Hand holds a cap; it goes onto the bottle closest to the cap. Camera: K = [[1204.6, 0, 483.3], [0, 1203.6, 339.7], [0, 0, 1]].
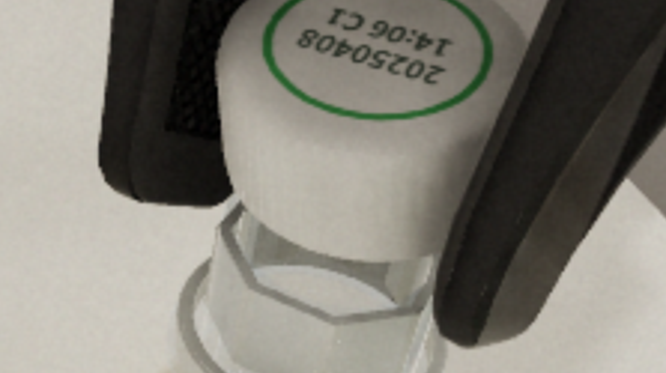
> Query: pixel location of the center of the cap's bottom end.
(376, 155)
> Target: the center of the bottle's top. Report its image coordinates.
(337, 239)
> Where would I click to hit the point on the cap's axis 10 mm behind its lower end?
(378, 80)
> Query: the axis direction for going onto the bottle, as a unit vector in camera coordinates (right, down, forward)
[-0.27, 0.71, 0.65]
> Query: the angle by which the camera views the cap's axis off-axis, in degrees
48°
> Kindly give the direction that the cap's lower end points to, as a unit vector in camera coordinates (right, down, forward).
[-0.09, 0.63, 0.77]
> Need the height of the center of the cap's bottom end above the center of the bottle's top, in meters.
0.0100 m
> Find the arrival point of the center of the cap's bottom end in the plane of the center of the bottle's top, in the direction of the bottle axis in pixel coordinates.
(357, 229)
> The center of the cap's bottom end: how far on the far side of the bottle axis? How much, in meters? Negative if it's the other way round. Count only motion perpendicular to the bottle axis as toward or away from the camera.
0.0028
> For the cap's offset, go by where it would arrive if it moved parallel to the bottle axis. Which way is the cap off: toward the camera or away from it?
Away from the camera, 2.8 mm.
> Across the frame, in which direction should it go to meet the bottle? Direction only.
left
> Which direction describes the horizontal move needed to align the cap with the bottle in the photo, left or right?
Left
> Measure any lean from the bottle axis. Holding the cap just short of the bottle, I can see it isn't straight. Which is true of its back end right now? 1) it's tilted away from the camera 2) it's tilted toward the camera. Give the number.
2
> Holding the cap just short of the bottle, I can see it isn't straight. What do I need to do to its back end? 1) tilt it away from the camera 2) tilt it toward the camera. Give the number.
1
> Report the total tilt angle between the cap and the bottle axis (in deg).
13°
